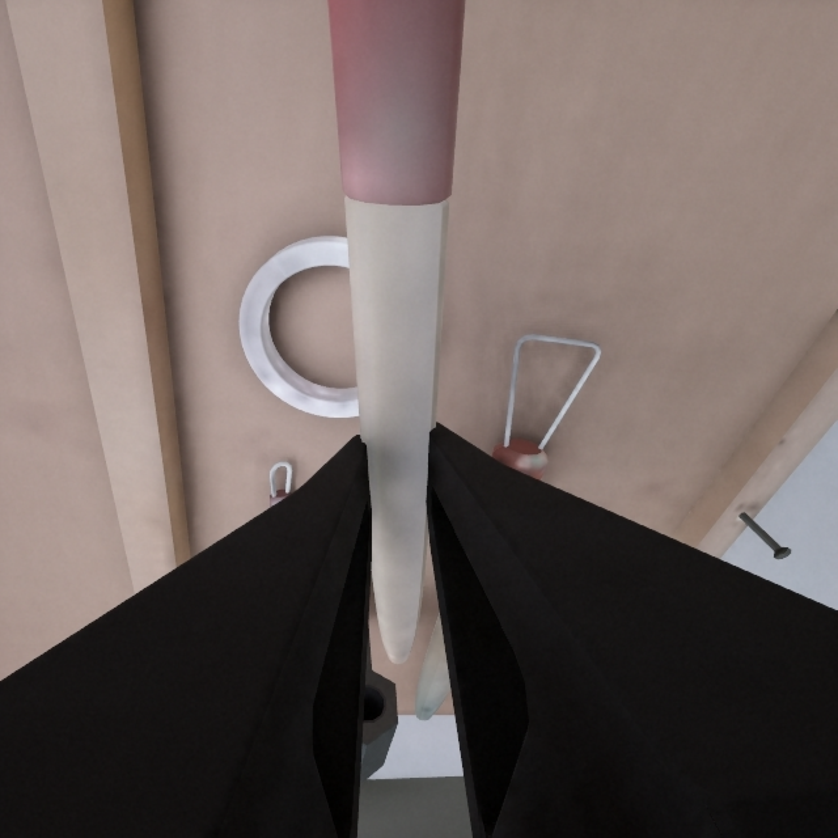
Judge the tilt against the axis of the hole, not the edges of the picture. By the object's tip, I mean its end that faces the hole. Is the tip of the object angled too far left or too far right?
Too far right
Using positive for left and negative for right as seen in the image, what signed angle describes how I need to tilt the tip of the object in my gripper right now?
7.5°
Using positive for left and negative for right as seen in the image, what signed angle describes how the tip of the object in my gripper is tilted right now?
-7.5°
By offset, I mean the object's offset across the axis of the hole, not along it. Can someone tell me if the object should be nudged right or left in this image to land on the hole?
It should be nudged left.
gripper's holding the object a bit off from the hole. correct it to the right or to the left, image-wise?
to the left
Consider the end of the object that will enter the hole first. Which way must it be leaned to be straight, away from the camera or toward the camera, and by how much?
Toward the camera, 10.1°
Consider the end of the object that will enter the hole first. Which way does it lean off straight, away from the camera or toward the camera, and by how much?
Away from the camera, 10.1°
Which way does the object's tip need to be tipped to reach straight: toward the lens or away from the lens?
Toward the lens, by 10.1°.
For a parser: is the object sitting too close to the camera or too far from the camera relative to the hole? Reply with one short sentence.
It is too far from the camera.
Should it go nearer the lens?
Yes
